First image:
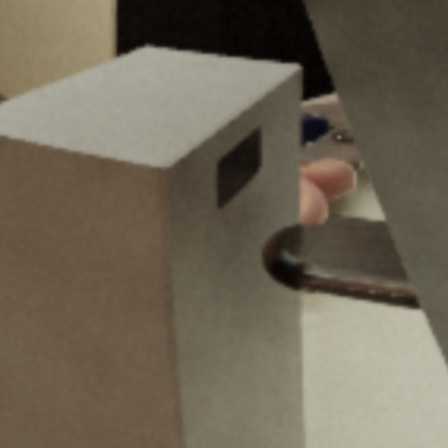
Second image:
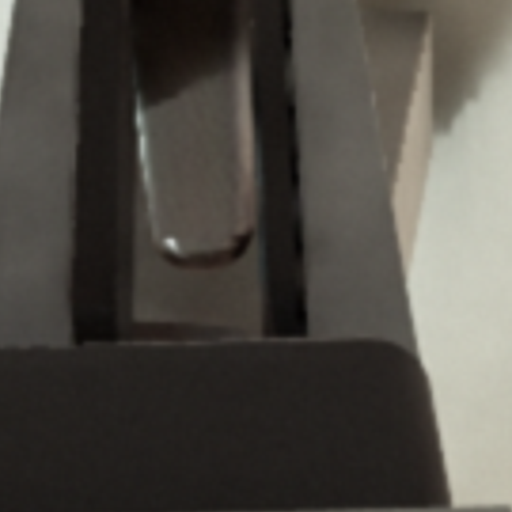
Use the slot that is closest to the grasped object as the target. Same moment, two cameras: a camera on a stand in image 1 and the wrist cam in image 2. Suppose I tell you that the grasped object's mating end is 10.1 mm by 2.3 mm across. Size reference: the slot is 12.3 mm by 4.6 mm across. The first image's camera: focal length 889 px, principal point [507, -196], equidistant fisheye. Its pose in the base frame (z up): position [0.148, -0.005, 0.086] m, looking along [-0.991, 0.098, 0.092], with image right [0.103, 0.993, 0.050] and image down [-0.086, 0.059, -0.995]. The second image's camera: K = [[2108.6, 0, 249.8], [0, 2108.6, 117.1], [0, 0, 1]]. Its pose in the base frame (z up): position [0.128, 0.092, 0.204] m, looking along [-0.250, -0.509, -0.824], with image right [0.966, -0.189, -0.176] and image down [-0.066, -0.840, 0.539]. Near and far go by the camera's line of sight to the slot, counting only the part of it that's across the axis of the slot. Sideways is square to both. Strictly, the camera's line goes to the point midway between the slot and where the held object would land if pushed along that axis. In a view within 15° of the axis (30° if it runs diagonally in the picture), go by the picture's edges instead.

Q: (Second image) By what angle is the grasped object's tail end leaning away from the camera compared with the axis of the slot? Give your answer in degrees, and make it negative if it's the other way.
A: 1
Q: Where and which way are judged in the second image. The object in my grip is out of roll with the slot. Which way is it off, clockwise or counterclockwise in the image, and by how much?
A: Counterclockwise, by 12°.
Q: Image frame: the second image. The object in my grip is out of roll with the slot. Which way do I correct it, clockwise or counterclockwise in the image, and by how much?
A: Clockwise, by 12°.
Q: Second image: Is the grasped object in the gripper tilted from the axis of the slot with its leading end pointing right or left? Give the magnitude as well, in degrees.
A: 0 degrees
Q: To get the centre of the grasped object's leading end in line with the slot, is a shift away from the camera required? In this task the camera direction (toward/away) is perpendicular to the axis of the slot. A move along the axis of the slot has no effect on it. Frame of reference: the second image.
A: no
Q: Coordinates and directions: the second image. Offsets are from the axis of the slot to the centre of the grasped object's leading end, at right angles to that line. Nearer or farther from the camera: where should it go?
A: nearer
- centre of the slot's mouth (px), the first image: [240, 166]
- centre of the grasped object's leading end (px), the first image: [264, 244]
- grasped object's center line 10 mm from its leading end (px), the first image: [377, 261]
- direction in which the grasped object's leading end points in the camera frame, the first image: [-1.00, -0.07, 0.04]
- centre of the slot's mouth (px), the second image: [178, 339]
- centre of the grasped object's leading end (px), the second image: [205, 273]
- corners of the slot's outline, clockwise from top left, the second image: [117, 319], [250, 327], [241, 359], [105, 350]
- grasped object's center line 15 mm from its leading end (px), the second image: [194, 133]
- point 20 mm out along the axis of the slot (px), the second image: [160, 153]
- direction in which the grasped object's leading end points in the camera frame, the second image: [0.05, 0.85, 0.52]
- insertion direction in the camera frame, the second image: [0.06, 0.84, 0.54]
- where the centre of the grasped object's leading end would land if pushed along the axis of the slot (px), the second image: [207, 295]
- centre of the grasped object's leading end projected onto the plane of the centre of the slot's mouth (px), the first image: [236, 240]
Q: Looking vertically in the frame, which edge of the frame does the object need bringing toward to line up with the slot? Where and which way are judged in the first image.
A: The top edge
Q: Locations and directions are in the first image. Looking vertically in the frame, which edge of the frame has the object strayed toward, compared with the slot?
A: The bottom edge
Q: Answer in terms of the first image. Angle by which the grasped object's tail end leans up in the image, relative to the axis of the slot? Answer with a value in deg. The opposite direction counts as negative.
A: -1
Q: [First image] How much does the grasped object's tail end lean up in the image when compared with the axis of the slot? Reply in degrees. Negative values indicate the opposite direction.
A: -1
